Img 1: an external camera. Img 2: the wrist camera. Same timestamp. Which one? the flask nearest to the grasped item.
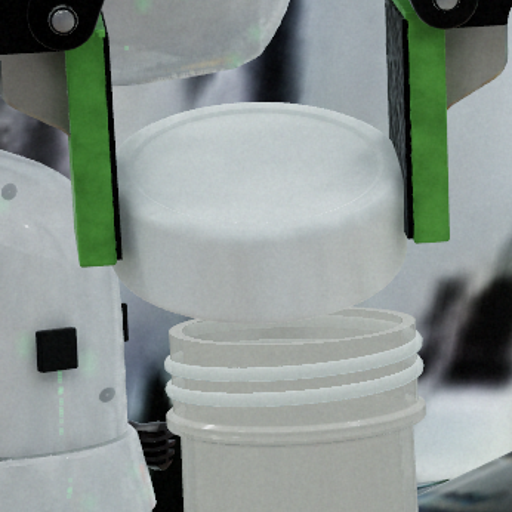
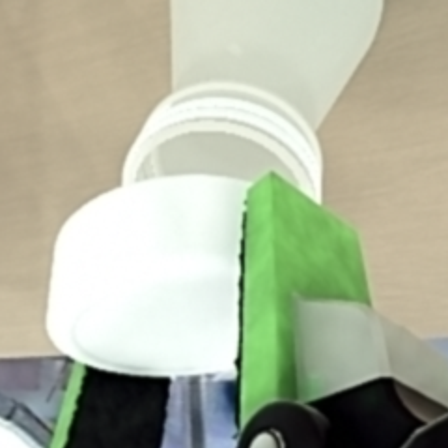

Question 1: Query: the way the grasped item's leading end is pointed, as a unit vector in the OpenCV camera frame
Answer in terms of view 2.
[-0.09, -0.80, 0.59]

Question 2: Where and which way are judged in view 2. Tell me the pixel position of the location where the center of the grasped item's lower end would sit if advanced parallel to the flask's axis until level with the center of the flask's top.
[197, 214]

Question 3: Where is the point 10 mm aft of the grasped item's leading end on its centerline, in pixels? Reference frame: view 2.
[188, 294]

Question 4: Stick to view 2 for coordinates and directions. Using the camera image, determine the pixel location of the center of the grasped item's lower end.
[185, 253]

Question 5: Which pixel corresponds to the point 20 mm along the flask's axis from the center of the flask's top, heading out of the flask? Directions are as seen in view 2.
[198, 268]

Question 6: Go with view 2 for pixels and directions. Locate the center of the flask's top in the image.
[215, 206]

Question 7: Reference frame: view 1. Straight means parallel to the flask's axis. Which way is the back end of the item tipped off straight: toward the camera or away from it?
The back end is tipped toward the camera.

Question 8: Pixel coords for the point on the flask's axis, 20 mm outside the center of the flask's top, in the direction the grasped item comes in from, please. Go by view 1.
[285, 217]

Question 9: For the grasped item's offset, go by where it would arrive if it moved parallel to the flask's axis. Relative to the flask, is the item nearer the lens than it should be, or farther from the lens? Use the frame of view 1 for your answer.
Farther

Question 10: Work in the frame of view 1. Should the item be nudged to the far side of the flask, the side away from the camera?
No

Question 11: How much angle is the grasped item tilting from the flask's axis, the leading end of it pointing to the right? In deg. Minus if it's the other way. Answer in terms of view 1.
-1

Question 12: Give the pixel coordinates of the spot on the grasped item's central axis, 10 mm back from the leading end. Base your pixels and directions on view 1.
[257, 205]

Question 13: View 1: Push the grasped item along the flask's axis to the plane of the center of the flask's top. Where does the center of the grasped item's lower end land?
[262, 325]

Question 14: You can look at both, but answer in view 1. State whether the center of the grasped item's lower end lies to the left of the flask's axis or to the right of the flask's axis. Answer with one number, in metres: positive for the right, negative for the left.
-0.0052

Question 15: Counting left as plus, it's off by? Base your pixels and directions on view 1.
5.2 mm

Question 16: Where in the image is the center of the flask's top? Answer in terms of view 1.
[290, 325]

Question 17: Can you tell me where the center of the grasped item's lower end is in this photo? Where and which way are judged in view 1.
[258, 253]
